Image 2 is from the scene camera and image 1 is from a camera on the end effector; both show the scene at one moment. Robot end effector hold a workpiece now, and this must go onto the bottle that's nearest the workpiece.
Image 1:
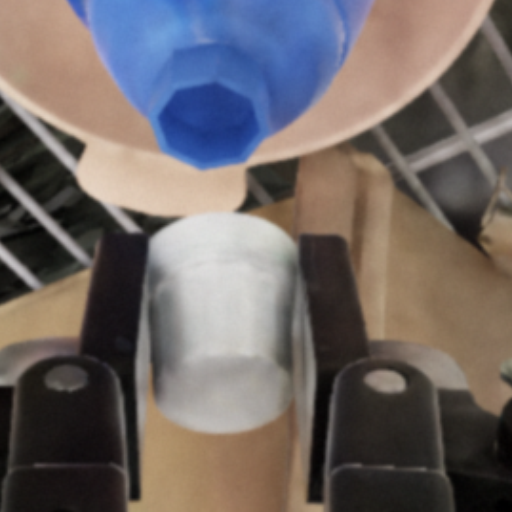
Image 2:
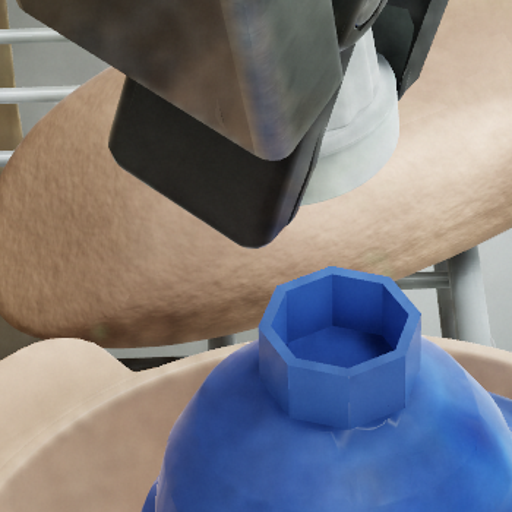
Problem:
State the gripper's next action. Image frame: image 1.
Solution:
Tilt the workpiece's rear end 4° left and 5° towards the camera, pivoting on its leading end. Shift the workpiece 2.8 mm left and 4.2 mm towards the camera. Then push it straight on.
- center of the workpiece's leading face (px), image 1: (218, 266)
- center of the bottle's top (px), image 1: (209, 123)
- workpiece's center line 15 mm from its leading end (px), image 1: (222, 348)
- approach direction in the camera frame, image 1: [0.04, -0.72, 0.69]
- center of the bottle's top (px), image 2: (340, 320)
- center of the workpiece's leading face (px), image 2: (294, 139)
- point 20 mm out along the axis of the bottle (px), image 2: (339, 191)
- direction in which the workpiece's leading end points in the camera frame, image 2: [0.12, 0.81, 0.58]
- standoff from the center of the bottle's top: 27.8 mm
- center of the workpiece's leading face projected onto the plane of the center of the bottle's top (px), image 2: (298, 320)
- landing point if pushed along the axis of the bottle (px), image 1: (224, 145)
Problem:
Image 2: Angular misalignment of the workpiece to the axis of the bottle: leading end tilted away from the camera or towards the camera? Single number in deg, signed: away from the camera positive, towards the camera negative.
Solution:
1
